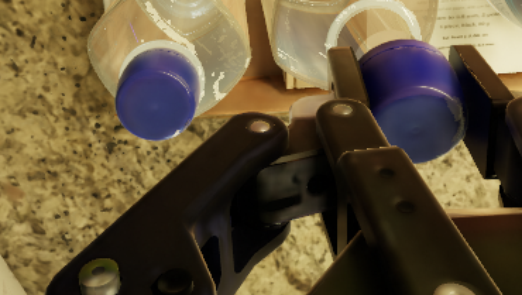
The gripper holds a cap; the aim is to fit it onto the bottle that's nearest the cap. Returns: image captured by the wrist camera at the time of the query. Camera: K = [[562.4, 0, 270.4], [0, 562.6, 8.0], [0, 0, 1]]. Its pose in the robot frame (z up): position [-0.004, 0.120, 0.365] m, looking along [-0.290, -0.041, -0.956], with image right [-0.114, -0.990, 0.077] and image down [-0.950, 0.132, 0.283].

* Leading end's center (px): (399, 78)
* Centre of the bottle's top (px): (388, 64)
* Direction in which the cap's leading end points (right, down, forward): [-0.01, -0.53, 0.85]
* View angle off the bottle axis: 27 degrees
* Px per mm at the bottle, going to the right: 3.1
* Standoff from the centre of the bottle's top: 11 mm
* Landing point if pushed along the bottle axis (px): (388, 64)
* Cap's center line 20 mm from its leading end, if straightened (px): (421, 108)
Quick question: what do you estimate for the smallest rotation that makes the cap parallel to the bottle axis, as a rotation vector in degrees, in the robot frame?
[6, 15, 0]
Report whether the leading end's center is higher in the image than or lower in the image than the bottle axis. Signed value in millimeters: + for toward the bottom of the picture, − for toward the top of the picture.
0
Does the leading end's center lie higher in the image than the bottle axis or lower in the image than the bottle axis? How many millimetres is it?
0 mm
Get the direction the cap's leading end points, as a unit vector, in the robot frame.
[0.26, -0.10, -0.96]
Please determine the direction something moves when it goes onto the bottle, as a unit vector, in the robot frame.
[0.00, 0.00, -1.00]
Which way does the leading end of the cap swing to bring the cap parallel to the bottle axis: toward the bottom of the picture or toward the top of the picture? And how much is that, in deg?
Down, 15 degrees
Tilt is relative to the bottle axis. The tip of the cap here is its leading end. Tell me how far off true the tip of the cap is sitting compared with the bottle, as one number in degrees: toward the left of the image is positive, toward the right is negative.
-4°
